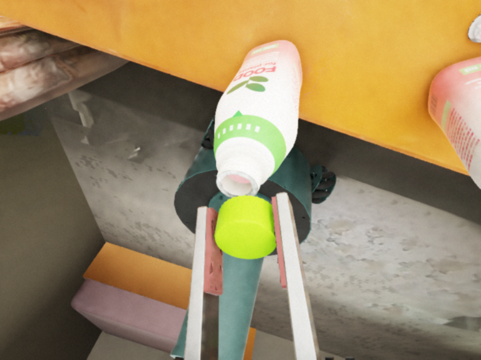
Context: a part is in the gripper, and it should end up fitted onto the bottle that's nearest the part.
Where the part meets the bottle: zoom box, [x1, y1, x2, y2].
[190, 150, 310, 270]
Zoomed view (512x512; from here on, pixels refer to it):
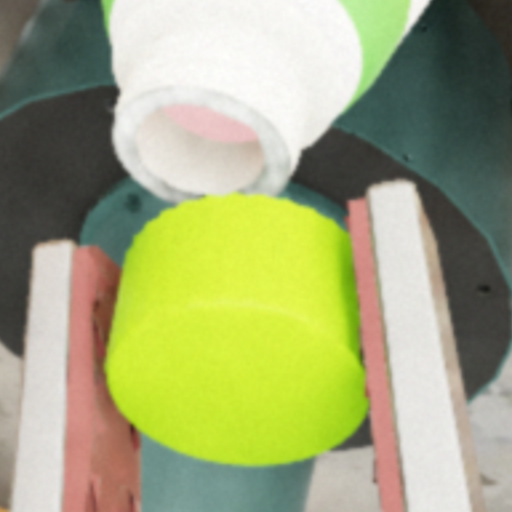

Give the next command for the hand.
Tilt the part's back end 6° left and 8° farther from the camera, pivoting on its leading end. Move the part 11 mm left and 1 mm closer to the camera. Then slide it straight on.
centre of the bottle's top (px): [200, 154]
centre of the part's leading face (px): [247, 285]
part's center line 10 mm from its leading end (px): [241, 349]
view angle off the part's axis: 48°
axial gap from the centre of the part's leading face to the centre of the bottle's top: 18 mm
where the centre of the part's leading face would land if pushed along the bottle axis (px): [273, 179]
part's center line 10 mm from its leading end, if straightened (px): [230, 353]
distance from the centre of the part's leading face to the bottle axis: 11 mm
